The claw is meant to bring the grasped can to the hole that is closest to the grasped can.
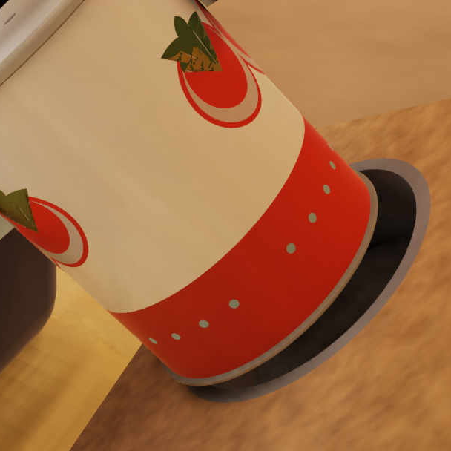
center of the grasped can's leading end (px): (264, 272)
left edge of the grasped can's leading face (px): (166, 369)
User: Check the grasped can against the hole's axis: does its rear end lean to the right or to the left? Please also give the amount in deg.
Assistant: 1° left
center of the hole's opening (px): (296, 273)
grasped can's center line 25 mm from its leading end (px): (163, 172)
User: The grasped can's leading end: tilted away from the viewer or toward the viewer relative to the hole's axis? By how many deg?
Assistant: 0°
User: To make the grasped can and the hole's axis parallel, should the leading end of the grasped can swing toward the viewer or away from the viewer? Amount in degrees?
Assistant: 0°
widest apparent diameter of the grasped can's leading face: 277 px
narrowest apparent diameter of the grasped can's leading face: 126 px
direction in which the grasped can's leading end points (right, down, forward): [0.68, 0.67, 0.29]
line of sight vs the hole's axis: 62°
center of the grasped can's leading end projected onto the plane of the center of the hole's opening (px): (279, 288)
